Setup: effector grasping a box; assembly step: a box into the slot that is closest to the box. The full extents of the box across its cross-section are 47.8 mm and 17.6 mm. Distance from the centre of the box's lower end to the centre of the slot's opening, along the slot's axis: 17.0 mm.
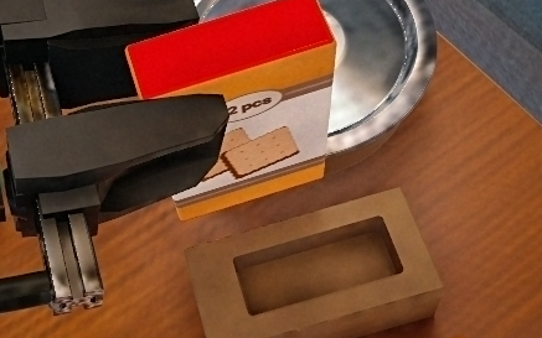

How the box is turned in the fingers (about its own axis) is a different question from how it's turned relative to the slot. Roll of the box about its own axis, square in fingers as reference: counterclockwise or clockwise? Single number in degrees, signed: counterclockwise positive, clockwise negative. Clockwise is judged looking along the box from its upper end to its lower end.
1

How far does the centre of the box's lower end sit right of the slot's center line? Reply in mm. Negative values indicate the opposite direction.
-20.1

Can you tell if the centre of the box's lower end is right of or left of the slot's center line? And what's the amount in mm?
20.1 mm left

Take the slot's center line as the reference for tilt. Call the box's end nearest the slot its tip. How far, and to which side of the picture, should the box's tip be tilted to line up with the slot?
2° to the right

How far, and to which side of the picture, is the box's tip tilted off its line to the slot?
2° to the left

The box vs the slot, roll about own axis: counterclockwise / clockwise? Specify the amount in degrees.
2° counterclockwise

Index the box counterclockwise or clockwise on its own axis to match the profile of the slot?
Clockwise

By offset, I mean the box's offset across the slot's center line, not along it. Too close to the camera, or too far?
Too far.

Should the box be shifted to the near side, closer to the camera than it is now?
Yes

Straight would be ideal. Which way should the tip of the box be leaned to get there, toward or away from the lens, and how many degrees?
Toward the lens, 4°

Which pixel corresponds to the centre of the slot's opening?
x=316, y=264

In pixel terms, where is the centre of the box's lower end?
x=244, y=177

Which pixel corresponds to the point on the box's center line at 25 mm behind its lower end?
x=240, y=141

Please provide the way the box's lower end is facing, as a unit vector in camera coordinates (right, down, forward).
[0.10, 0.39, 0.92]

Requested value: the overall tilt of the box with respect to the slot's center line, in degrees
4
